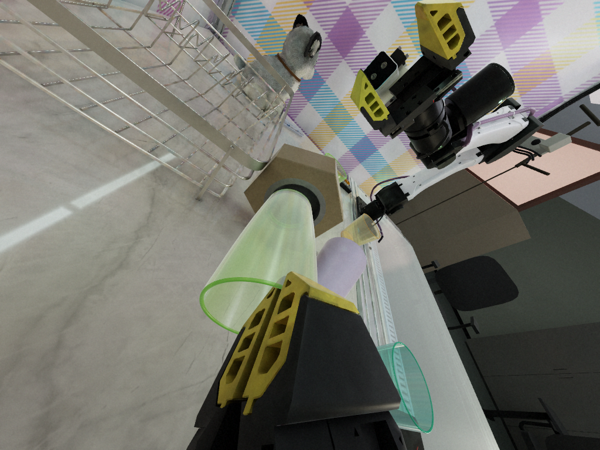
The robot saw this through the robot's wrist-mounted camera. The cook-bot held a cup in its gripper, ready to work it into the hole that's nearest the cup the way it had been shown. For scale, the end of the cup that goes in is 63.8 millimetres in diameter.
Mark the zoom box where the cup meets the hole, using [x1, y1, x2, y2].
[170, 150, 370, 350]
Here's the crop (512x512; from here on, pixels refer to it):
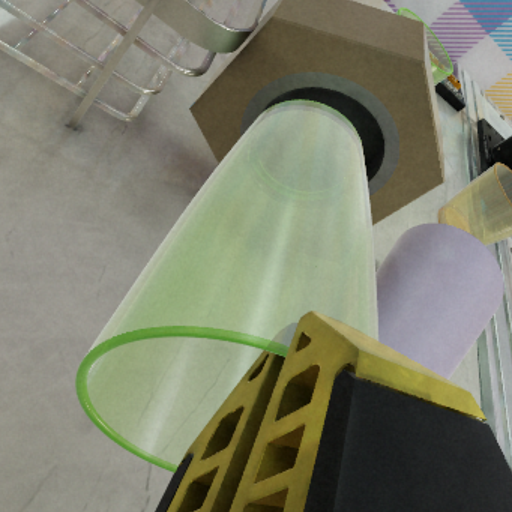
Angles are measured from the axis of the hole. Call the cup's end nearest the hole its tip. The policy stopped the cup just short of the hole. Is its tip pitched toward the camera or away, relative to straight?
Its tip is pitched away from the camera.
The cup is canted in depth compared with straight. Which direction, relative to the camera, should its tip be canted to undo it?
Toward the camera
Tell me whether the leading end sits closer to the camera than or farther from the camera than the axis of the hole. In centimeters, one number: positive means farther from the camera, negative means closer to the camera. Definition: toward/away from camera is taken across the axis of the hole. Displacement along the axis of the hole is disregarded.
+0.39
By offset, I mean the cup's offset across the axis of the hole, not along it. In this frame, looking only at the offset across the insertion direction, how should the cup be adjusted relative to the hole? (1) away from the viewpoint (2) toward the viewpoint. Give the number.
2
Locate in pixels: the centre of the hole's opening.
(319, 146)
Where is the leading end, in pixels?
(305, 151)
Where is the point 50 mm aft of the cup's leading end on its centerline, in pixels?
(287, 214)
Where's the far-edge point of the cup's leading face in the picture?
(293, 193)
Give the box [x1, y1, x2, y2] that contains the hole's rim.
[255, 87, 384, 195]
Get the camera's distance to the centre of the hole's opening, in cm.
23.9 cm
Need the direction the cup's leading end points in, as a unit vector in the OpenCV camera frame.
[0.11, -0.61, 0.79]
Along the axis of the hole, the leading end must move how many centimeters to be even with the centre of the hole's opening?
0.18 cm
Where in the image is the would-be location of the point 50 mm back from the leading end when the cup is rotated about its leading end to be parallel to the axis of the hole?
(284, 219)
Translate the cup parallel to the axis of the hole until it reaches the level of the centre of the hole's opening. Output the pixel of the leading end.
(306, 149)
